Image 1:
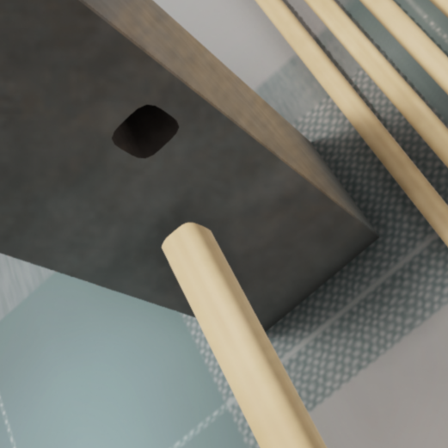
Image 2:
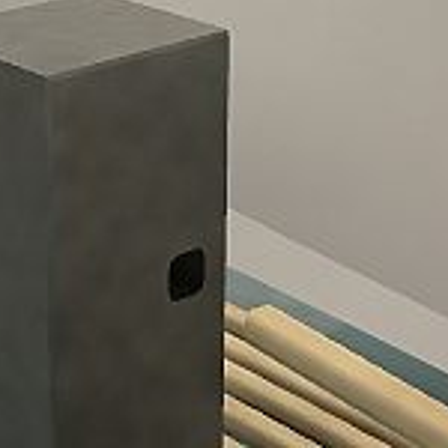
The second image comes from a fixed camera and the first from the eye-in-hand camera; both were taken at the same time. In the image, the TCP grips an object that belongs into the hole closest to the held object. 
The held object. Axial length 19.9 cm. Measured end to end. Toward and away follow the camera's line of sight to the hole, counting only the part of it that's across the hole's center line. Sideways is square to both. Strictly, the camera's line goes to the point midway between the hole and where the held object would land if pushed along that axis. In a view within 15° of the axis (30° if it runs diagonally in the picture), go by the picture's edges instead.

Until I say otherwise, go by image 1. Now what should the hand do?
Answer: Tilt the object's tail end 3.6° nearer to the camera, pivoting on its leading end. Move the object 2 mm to the right and 2 mm nearer to the camera. Then slide it straight in.
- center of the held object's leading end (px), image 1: (185, 236)
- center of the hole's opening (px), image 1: (146, 132)
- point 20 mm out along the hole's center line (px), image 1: (203, 236)
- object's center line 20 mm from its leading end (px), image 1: (253, 369)
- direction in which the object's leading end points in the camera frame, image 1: [-0.48, -0.76, 0.44]
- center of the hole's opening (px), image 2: (186, 274)
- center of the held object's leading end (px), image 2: (255, 322)
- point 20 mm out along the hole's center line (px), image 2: (279, 318)
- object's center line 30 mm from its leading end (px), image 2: (411, 414)
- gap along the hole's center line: 18 mm
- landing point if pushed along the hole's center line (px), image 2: (175, 283)
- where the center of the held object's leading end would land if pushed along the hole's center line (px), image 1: (136, 146)
